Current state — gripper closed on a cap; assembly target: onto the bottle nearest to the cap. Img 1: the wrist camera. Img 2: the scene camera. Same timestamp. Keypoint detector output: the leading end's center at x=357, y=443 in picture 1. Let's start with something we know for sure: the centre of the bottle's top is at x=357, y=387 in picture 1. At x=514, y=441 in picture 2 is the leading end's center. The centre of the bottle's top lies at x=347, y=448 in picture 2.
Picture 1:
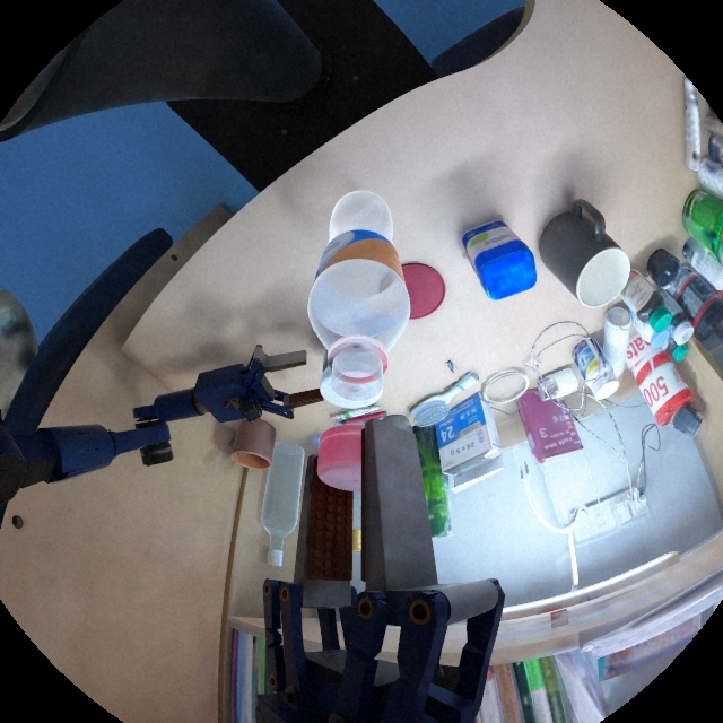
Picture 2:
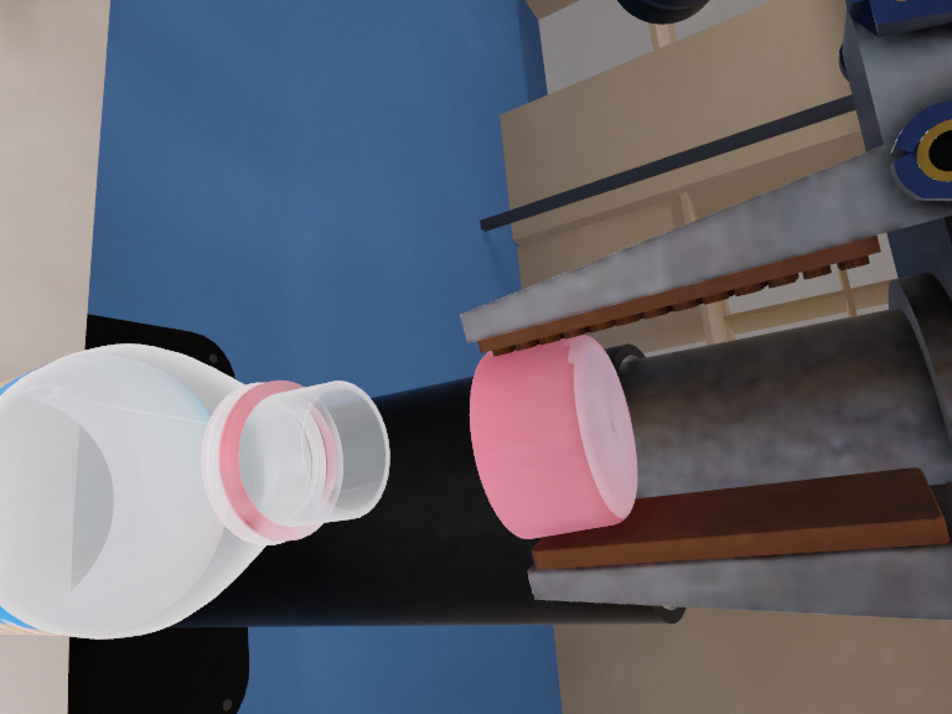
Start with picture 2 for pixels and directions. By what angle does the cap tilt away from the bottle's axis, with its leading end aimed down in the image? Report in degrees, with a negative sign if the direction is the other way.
1
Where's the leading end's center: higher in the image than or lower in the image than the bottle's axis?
Lower
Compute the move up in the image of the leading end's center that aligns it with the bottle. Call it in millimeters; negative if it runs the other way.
3.5
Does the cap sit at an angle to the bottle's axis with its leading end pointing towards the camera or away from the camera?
Towards
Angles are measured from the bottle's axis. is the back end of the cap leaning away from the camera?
yes
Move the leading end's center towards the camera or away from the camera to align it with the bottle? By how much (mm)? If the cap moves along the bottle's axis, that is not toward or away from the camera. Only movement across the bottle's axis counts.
Towards, 2.7 mm
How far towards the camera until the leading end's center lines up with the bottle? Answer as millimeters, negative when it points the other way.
2.7
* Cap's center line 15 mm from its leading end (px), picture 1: x=355, y=476
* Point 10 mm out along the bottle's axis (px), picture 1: x=356, y=403
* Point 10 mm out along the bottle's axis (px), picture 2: x=390, y=441
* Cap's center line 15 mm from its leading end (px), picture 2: x=599, y=426
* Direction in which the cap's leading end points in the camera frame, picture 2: [-0.88, 0.22, 0.42]
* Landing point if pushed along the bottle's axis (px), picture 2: x=359, y=465
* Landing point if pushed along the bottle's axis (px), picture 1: x=358, y=381
